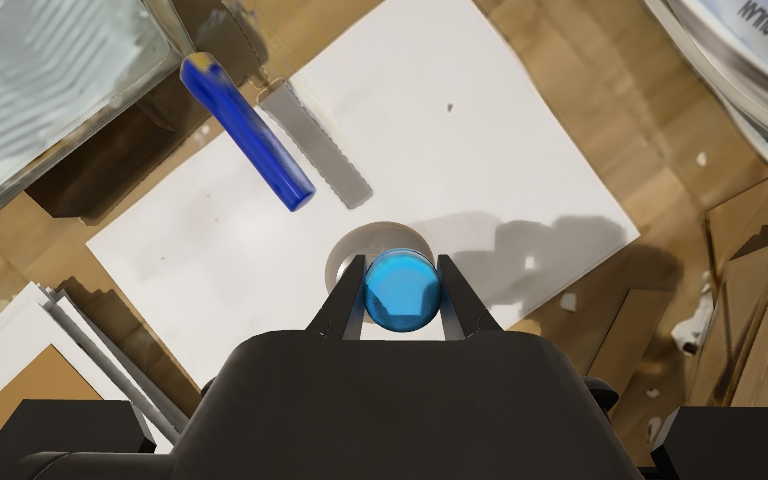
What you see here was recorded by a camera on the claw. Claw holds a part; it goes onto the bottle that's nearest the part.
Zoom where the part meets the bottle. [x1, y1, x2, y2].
[300, 190, 490, 380]
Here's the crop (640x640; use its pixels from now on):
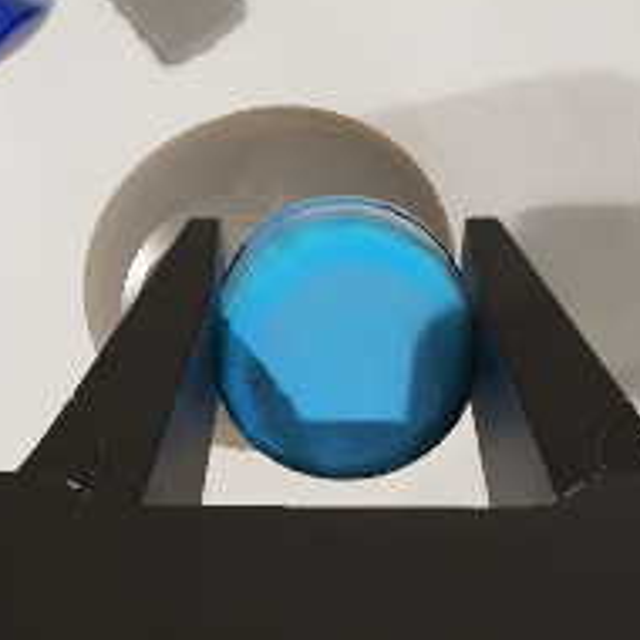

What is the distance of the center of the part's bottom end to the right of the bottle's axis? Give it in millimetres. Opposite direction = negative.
14

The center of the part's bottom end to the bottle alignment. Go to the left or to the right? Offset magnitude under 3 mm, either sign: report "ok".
left

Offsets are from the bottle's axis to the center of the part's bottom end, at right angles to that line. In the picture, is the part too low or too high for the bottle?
It's too high in the picture.

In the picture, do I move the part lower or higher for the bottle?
Move it lower in the picture.

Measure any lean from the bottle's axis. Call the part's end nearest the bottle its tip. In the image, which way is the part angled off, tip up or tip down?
Tip up
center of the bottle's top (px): (231, 324)
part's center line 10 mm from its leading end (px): (345, 341)
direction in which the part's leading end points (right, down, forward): [0.02, -0.13, 0.99]

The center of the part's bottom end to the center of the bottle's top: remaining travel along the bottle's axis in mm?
Can't tell exactly from nearly end-on: probably 0 to 10 mm. A side view would settle it.
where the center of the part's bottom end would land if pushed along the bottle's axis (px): (342, 313)
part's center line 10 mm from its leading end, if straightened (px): (343, 336)
